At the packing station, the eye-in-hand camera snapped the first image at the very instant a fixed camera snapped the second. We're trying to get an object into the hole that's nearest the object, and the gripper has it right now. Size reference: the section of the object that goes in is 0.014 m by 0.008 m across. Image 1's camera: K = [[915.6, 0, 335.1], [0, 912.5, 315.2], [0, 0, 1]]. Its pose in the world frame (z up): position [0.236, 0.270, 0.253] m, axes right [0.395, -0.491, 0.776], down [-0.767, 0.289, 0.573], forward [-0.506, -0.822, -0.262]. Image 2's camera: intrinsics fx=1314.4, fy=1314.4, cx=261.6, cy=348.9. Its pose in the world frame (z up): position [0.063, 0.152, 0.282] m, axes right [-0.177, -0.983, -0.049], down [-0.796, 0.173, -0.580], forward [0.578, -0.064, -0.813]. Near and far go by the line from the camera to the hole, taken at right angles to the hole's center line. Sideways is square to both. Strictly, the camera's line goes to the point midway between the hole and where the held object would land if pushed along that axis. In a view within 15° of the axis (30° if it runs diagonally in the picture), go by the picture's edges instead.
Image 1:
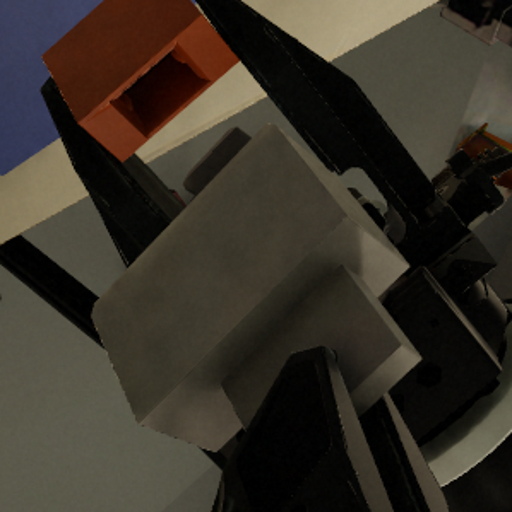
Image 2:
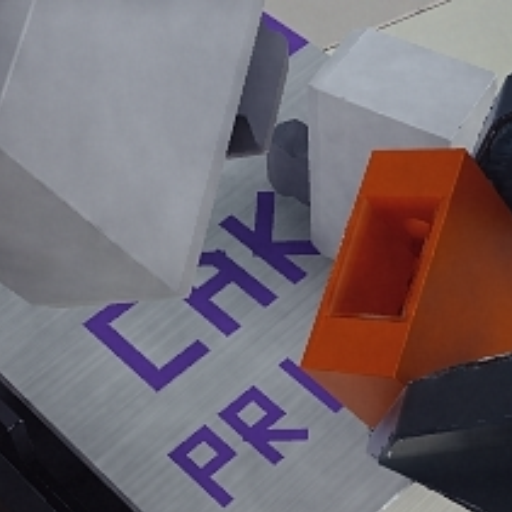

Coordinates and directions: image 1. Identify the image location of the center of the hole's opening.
(161, 90)
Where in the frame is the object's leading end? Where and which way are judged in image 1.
(217, 157)
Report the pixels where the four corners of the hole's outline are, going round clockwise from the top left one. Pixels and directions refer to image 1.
(113, 101), (176, 46), (206, 80), (146, 132)
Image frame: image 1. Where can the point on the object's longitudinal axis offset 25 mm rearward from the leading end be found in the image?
(275, 240)
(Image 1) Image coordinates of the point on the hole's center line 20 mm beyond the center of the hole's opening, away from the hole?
(195, 143)
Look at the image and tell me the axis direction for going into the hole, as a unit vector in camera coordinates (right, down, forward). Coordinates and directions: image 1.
[-0.44, -0.64, 0.63]
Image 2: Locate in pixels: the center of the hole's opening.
(383, 256)
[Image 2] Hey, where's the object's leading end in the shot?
(260, 114)
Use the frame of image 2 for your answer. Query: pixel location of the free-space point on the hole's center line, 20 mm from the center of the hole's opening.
(303, 173)
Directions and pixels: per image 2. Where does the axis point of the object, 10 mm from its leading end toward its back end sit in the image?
(210, 60)
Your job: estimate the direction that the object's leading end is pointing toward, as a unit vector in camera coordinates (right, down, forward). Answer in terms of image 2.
[0.52, 0.43, 0.74]
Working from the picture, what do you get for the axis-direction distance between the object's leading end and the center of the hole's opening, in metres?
0.029
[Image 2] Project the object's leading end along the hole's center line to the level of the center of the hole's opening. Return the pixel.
(380, 240)
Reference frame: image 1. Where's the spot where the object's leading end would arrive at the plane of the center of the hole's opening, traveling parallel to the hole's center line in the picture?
(165, 79)
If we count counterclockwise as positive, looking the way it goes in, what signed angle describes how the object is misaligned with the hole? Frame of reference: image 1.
7.2°
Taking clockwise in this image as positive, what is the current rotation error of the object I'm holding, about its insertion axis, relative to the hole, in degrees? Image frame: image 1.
-7.2°
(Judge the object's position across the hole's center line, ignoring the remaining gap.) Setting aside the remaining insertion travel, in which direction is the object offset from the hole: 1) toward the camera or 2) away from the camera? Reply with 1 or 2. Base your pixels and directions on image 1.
1
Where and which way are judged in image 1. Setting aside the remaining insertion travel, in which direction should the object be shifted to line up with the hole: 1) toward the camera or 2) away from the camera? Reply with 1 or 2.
2
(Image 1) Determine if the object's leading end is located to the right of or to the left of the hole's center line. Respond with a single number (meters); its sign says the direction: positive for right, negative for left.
+0.002
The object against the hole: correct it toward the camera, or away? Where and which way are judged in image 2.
toward the camera
